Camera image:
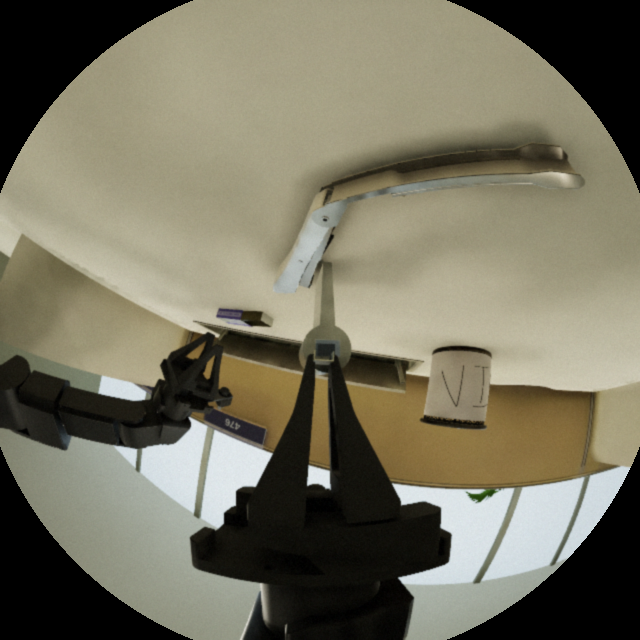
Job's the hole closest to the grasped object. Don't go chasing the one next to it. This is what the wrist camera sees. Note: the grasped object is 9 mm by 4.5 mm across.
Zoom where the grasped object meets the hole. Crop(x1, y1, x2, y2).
crop(270, 310, 370, 410)
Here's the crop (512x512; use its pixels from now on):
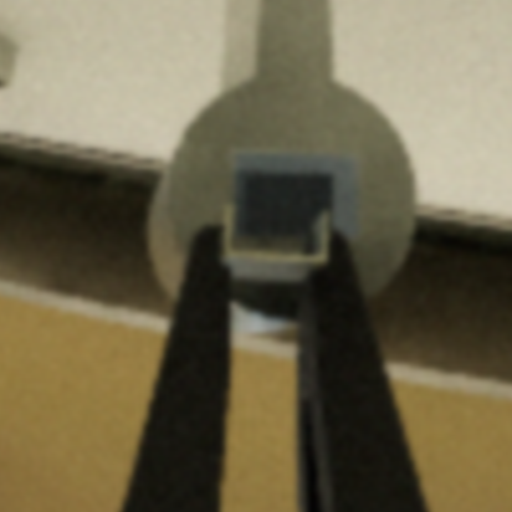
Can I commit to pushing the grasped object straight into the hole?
No. Tilt the grasped object's rear end 6° right, pivoting on its leading end. Turn it 3° counterclockwise, as seen from its rear end. Move the grasped object 0.0036 m right and 0.0071 m toward the top of the picture. Then guide it straight in.
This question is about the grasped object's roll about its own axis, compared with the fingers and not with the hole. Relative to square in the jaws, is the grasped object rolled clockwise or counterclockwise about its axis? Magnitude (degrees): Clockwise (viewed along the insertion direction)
clockwise, 2°
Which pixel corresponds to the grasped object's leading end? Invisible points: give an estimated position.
[263, 258]
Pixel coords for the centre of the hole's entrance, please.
[295, 195]
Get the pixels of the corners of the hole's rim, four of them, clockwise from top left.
[234, 152], [356, 156], [356, 237], [233, 235]
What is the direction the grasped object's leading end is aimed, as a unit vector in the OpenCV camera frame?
[-0.04, 0.25, 0.97]
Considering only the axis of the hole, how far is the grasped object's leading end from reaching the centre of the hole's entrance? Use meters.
Hard to tell when looking along the axis: roughly 0.0000 to 0.0070 m. A look from the side would help.
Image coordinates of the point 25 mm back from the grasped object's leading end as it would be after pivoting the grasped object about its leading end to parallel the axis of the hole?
[308, 232]
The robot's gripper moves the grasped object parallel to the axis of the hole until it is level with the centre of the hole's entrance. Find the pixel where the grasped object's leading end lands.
[262, 259]
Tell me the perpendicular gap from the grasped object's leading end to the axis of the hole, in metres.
0.0080 m
